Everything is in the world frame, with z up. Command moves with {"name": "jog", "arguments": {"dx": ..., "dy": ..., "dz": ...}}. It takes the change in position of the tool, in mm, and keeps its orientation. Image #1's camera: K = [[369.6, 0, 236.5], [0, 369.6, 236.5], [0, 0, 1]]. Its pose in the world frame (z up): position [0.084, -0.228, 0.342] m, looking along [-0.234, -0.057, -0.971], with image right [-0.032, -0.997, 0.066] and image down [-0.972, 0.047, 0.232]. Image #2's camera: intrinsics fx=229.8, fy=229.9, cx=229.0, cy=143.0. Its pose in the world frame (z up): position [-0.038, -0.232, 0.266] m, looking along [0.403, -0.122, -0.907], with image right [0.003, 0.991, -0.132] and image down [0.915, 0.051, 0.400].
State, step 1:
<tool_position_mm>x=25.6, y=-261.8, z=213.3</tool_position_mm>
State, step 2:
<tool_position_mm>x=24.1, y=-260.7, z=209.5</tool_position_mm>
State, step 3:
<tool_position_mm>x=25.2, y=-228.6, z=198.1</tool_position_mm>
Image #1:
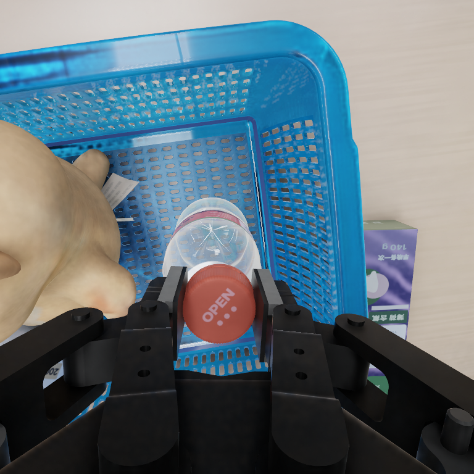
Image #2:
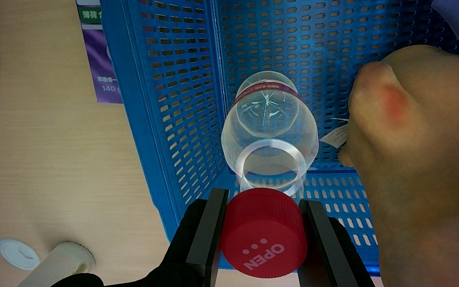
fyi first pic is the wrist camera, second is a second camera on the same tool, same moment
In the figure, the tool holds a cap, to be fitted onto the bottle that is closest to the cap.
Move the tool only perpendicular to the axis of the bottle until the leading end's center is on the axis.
{"name": "jog", "arguments": {"dx": -7.5, "dy": 3.1, "dz": 0.0}}
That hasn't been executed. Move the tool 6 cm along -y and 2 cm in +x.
{"name": "jog", "arguments": {"dx": 20.0, "dy": -60.0, "dz": 0.0}}
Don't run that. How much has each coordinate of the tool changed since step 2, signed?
x=1.1, y=32.1, z=-11.4
